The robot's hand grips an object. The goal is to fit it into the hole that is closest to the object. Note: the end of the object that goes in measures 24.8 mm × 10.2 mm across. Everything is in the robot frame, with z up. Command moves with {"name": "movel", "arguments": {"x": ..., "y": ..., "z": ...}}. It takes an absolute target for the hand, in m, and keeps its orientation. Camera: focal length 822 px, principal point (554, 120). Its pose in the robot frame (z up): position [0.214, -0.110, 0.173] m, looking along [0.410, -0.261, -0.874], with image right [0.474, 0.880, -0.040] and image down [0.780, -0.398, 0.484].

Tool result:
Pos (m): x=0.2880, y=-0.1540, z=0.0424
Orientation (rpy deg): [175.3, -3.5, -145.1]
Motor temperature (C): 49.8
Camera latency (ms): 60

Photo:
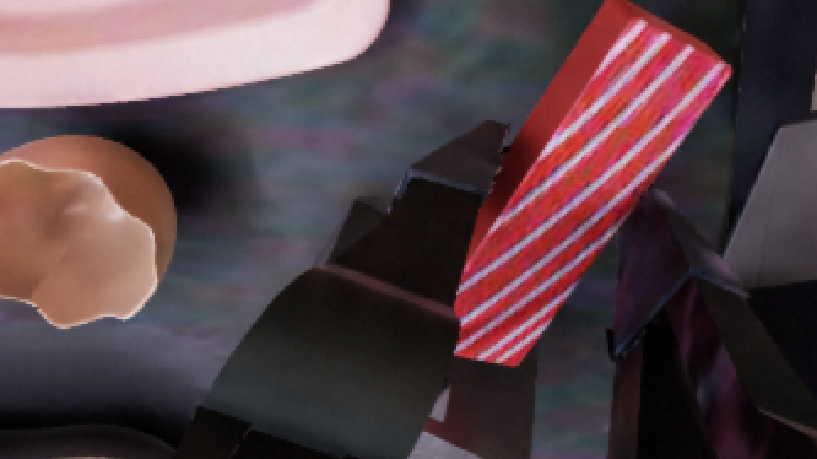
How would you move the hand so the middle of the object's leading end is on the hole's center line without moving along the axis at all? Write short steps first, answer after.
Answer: Now at x=0.2880, y=-0.1540, z=0.0424
Move by x=-0.0069, y=-0.0038, z=0.0036
x: 0.2880 - 0.0069 = 0.2811
y: -0.1540 - 0.0038 = -0.1578
z: 0.0424 + 0.0036 = 0.0460
Final answer: {"name": "movel", "arguments": {"x": 0.2811, "y": -0.1578, "z": 0.0460}}
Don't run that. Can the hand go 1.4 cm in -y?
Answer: {"name": "movel", "arguments": {"x": 0.2880, "y": -0.1680, "z": 0.0424}}
